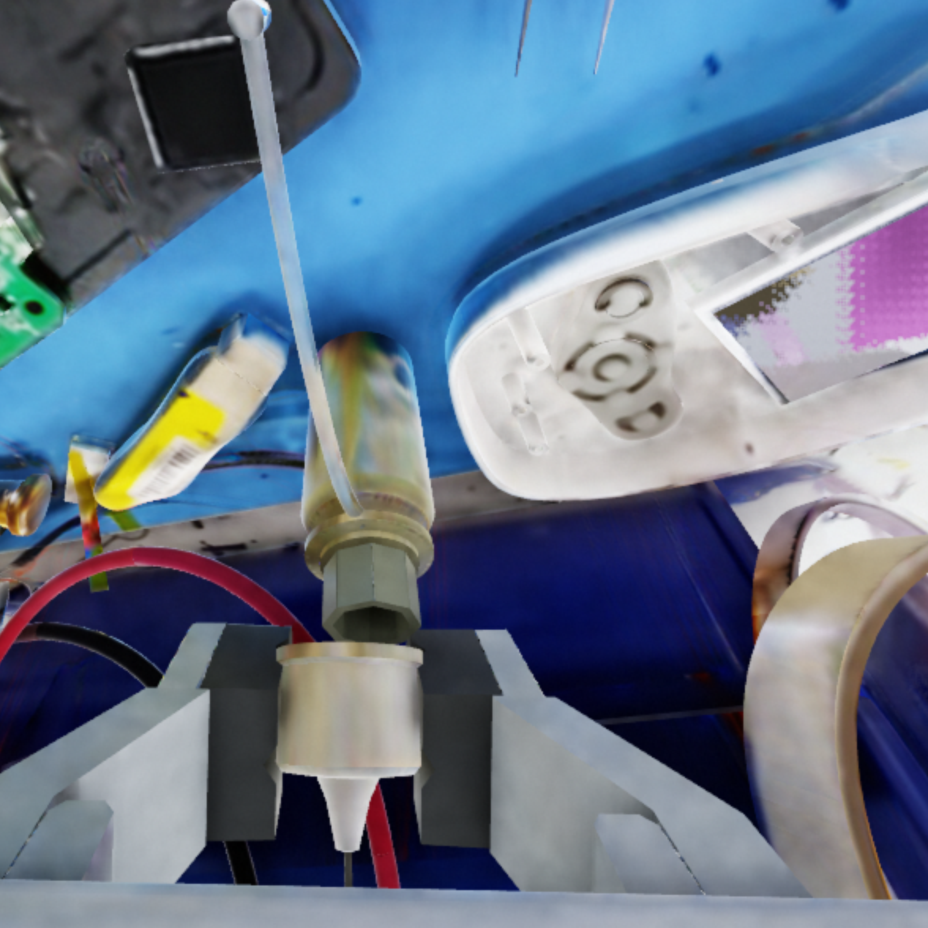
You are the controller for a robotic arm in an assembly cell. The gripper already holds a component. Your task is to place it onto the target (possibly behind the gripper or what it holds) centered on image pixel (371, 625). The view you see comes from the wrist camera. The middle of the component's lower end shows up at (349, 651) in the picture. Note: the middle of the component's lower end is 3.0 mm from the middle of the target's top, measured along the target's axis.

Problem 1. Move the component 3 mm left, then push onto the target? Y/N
No. That move goes the wrong way. Swing the component's back end 17 degrees closer to the camera, pivoting on its leading end. Shift the component 3 mm right. Then guide it straight on.
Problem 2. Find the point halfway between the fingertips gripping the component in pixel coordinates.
(348, 668)
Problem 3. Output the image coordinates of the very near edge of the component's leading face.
(347, 641)
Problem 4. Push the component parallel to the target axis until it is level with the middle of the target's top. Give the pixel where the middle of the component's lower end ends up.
(349, 628)
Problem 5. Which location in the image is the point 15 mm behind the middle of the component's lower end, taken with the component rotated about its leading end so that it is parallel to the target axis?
(350, 795)
